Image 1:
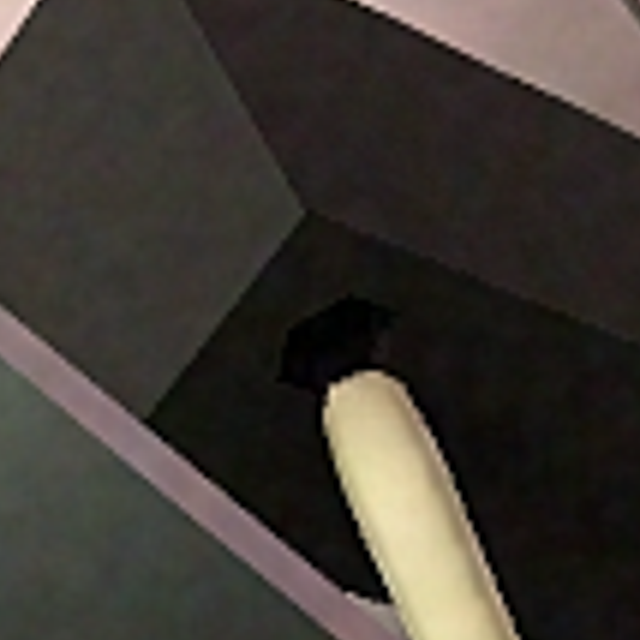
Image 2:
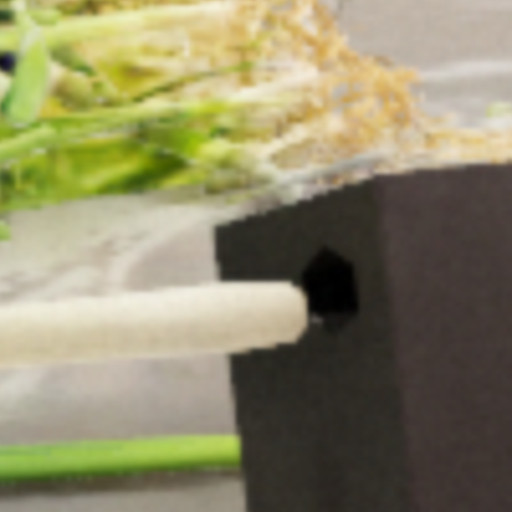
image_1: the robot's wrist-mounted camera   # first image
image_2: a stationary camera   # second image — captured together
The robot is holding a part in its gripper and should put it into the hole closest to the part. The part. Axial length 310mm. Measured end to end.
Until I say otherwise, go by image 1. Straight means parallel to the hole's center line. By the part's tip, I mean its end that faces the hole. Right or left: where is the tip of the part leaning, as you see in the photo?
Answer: right
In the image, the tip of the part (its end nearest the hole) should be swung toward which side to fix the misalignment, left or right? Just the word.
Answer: left
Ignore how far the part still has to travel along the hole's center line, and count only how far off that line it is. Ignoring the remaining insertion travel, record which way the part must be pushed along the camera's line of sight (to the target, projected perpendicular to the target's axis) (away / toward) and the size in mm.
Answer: Toward, 2.0 mm
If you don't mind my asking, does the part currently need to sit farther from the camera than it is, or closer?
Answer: closer
